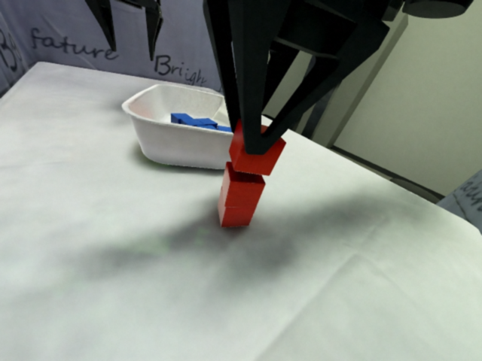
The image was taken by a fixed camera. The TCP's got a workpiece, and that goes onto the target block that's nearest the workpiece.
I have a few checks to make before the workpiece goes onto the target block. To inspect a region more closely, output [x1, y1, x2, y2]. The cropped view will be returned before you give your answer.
[210, 110, 310, 210]
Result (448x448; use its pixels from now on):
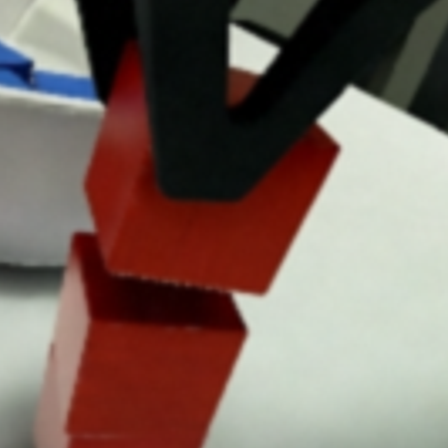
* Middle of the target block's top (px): (157, 277)
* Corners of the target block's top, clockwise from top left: (72, 228), (210, 243), (252, 331), (90, 320)
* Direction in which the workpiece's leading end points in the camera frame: [-0.31, 0.77, 0.56]
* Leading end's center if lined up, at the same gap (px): (168, 239)
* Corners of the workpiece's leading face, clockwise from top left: (81, 186), (219, 213), (266, 299), (105, 275)
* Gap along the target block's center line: 9 mm
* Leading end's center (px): (169, 240)

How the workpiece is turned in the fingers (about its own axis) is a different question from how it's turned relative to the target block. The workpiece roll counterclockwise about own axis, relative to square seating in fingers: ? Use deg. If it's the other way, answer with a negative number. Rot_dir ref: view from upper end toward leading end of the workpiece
-8
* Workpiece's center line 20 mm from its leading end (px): (206, 146)

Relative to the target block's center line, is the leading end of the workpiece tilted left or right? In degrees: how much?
Left, 5°

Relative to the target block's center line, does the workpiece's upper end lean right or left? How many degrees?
Right, 5°
